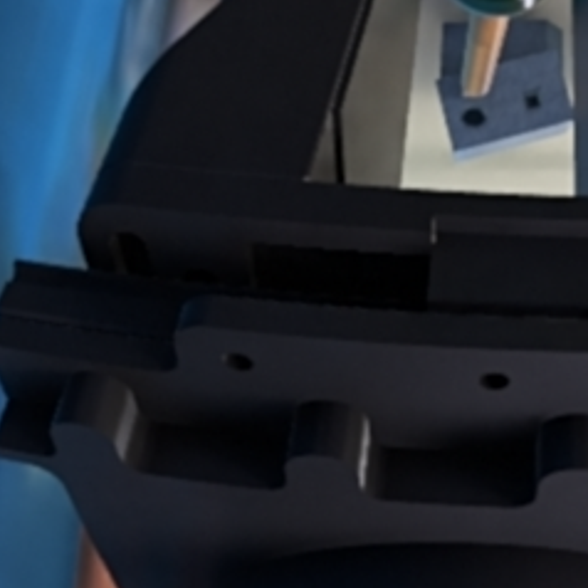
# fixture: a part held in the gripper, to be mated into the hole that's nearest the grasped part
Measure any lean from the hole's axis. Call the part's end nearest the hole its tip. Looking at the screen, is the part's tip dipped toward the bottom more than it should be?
Yes
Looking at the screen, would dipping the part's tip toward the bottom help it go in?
No
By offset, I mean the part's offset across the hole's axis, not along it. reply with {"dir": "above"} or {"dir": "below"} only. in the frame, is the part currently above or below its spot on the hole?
{"dir": "above"}
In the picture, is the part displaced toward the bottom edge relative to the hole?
No
